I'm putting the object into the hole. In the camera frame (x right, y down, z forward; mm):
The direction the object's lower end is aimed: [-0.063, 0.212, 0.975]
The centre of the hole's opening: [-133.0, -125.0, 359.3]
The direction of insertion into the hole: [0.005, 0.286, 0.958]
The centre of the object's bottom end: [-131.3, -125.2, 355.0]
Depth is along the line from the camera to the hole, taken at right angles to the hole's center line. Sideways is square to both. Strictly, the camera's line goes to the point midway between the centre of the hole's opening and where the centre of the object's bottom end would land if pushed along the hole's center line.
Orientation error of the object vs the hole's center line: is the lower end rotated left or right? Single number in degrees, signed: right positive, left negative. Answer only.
-1
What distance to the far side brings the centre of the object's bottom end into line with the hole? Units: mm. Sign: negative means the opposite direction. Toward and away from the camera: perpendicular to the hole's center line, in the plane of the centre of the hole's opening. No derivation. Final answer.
2
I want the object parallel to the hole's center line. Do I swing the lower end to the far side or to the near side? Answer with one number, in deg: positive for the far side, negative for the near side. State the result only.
-6
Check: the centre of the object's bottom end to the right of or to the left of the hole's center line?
Right
